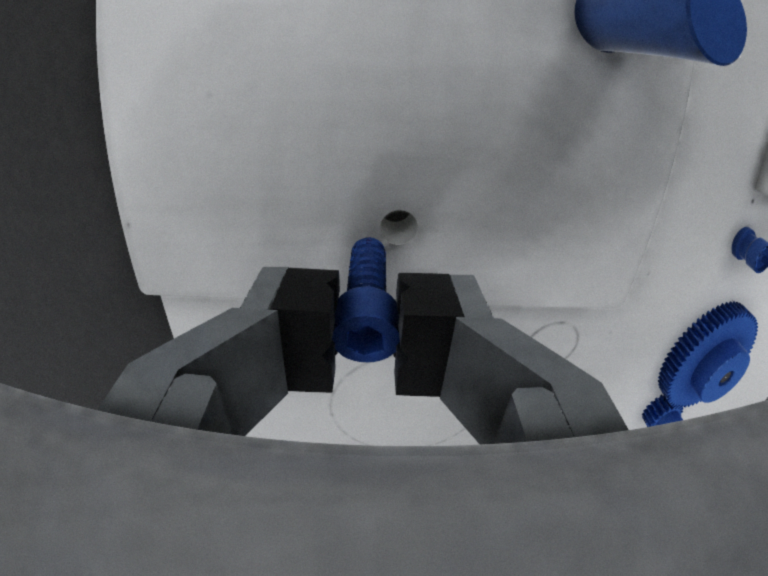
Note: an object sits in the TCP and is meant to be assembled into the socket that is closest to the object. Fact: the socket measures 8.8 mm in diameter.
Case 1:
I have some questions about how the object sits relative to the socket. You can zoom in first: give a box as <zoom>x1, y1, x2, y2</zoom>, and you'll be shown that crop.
<zoom>260, 170, 460, 370</zoom>
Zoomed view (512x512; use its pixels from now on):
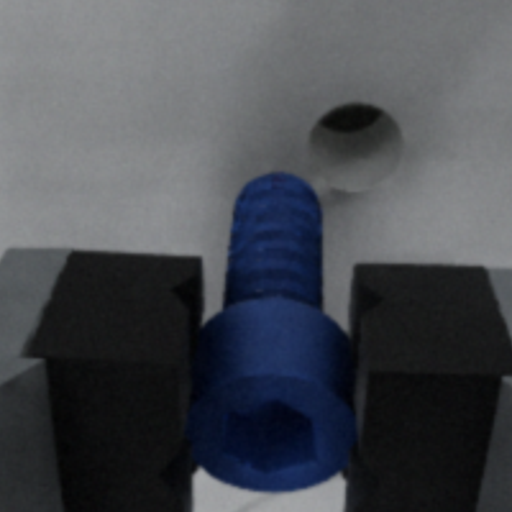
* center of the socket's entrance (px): (355, 148)
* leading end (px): (278, 209)
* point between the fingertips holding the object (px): (275, 328)
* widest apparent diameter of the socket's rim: 94 px
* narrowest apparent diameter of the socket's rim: 85 px
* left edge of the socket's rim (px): (308, 152)
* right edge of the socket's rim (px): (403, 145)
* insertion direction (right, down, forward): [-0.03, -0.55, 0.84]
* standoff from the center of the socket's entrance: 3.5 mm
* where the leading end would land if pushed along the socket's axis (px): (278, 192)
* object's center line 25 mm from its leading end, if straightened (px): (279, 373)
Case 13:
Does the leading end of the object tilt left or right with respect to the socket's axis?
right
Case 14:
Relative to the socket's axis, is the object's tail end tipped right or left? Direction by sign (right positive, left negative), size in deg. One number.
-2
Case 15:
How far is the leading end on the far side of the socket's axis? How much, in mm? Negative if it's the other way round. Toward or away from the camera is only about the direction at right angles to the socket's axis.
4.0
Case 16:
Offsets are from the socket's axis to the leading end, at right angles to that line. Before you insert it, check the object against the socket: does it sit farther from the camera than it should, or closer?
Farther
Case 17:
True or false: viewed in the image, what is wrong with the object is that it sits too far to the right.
False
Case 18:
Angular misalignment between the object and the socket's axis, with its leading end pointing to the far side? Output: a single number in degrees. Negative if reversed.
-6
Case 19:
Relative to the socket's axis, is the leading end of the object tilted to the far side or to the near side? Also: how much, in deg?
near side, 6°
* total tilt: 6°
